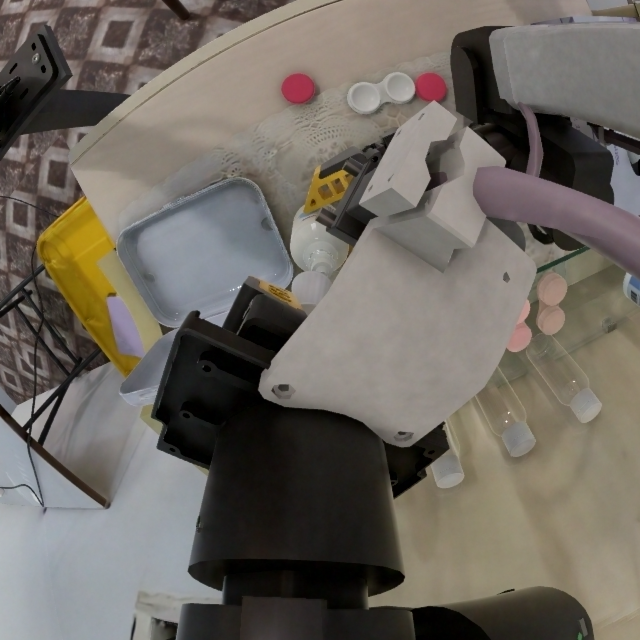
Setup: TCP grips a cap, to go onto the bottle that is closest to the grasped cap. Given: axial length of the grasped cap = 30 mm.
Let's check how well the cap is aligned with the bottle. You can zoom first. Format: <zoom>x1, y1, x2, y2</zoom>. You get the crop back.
<zoom>270, 240, 370, 340</zoom>
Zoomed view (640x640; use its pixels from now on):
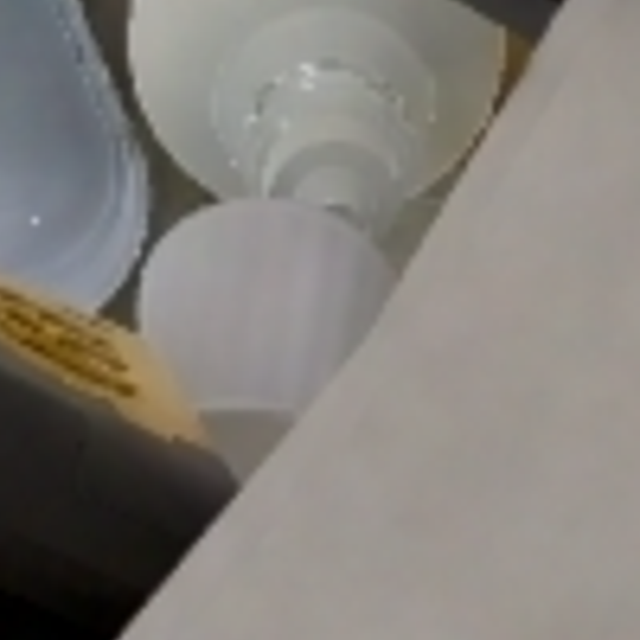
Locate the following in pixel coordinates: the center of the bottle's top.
(336, 228)
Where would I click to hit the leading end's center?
(269, 306)
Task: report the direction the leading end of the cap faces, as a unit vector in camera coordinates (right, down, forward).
[0.06, -0.62, 0.78]
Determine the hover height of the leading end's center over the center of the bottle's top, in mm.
5.3
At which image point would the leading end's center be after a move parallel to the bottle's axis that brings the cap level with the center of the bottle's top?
(269, 282)
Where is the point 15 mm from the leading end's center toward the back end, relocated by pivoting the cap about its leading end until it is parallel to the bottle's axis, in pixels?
(271, 381)
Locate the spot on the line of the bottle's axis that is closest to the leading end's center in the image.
(338, 251)
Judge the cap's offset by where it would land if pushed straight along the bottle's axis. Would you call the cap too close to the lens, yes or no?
No
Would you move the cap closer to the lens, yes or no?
Yes
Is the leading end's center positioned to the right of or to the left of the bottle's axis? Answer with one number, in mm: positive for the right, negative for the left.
-6.7
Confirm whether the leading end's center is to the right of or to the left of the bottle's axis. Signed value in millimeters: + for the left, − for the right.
6.7
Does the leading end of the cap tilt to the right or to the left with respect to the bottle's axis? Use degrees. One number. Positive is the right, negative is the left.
5
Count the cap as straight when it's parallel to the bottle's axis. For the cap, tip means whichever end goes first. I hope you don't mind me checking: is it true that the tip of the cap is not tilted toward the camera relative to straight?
No
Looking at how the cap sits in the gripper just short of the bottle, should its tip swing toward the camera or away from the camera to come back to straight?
Its tip should swing 6° away from the camera.
